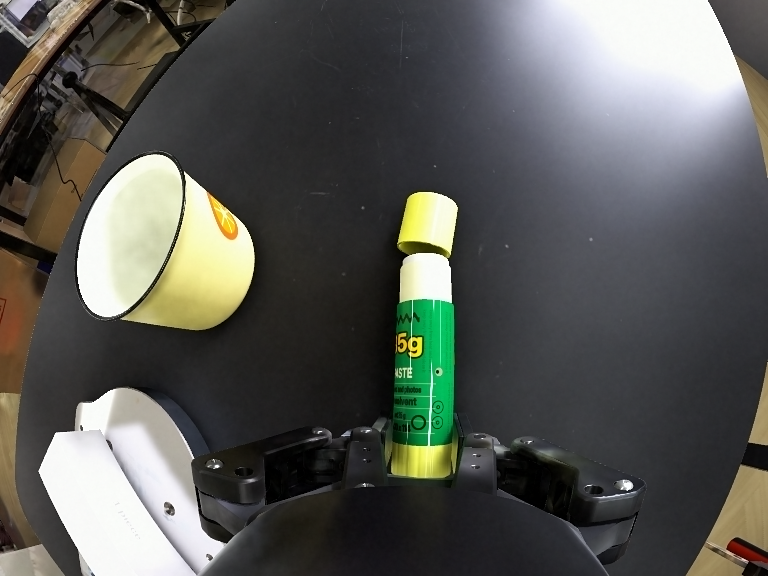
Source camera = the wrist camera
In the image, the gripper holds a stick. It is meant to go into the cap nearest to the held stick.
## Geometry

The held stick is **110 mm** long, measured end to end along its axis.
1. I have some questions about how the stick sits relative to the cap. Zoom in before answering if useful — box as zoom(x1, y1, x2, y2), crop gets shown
zoom(270, 190, 550, 470)
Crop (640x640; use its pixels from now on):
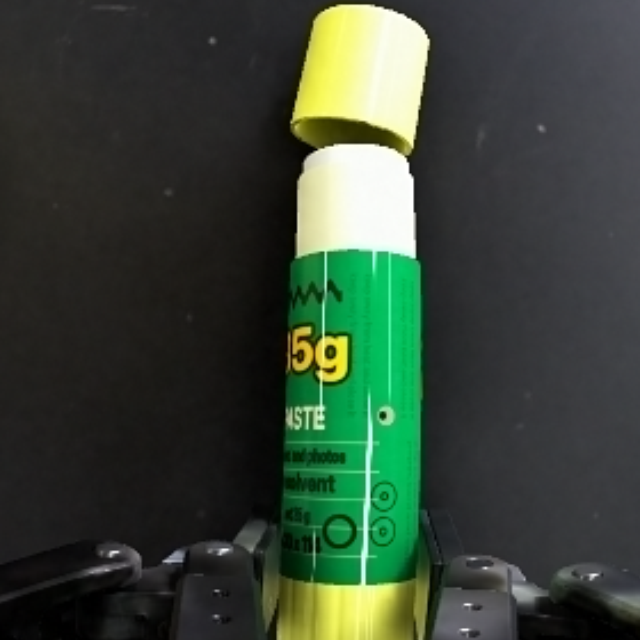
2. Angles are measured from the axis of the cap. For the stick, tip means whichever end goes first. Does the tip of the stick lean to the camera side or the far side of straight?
It leans to the far side, by 6°.
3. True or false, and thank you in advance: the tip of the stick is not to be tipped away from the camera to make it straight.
True
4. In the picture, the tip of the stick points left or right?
left
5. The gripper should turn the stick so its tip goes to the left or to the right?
So the tip goes to the right.
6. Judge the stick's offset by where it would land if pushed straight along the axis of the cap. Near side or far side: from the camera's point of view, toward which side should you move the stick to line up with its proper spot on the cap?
Far side
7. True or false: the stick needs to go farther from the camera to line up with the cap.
True
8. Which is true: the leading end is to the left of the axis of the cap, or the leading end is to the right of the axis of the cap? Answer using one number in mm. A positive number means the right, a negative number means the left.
2
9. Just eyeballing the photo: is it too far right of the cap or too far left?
It's too far right.
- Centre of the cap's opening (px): [350, 139]
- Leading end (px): [355, 163]
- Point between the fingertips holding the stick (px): [349, 547]
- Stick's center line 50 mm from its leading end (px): [354, 375]
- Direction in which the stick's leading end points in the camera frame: [0.04, -0.95, 0.30]
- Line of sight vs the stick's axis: 68°
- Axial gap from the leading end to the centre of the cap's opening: 7 mm
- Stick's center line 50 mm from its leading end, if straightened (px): [312, 372]
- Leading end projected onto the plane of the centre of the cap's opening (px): [360, 136]
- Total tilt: 12°
